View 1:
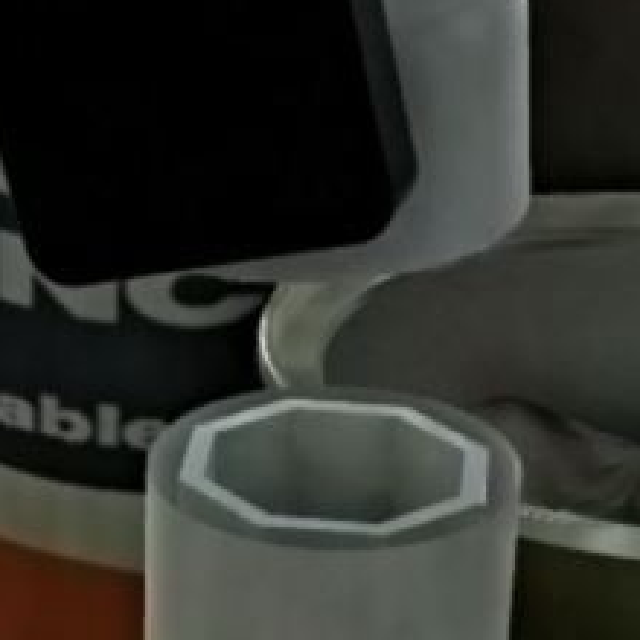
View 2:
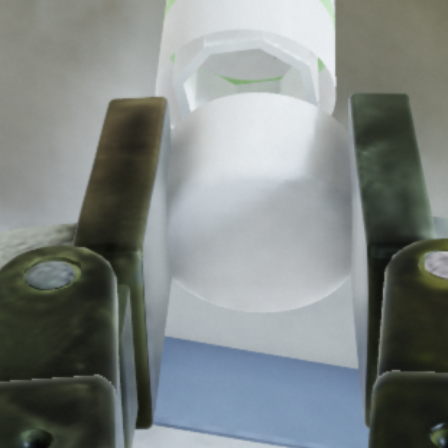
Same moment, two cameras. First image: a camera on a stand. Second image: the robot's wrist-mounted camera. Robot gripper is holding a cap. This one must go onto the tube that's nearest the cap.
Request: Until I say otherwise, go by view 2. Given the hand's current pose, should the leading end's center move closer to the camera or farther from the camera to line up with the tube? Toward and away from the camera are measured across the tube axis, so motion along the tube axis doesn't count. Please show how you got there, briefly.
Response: View 2: leading end at [261, 168], tube at [245, 95]
View 1: leading end at [329, 209], tube at [334, 463]
Let g be the gap along the axis, d the offset away from view 2's camera, and s the offset to the right in view 2
s ≈ 2.3 mm
In view 2 it looks 8.9 mm out along the axis: 0.67 g + 0.75 d - 0.01 s = 8.9
In view 1 it looks 15.0 mm out along the axis: 0.91 g - 0.11 d + 0.41 s = 15.0
Solving: g = 15.2 mm, d = -1.7 mm
Answer: Farther
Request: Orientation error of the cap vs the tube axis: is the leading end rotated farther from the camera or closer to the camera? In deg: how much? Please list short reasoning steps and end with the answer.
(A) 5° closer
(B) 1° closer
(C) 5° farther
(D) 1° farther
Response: If it were straight, the cap would be seen about 44° from end-on
It's seen about 39° from end-on
Its rear end leans 44 - 39 = 5° closer to the camera, so its leading end points farther from the camera
Answer: C
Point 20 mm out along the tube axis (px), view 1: [350, 150]
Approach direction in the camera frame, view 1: [-0.02, 0.88, 0.47]
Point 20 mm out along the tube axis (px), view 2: [241, 205]
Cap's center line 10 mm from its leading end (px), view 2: [258, 222]
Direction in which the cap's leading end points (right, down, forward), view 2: [0.04, -0.53, 0.85]
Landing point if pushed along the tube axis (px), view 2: [263, 86]
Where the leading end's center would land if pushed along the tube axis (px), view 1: [318, 444]
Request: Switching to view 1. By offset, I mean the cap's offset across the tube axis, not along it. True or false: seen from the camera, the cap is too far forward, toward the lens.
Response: False
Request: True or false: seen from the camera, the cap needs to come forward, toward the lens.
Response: True
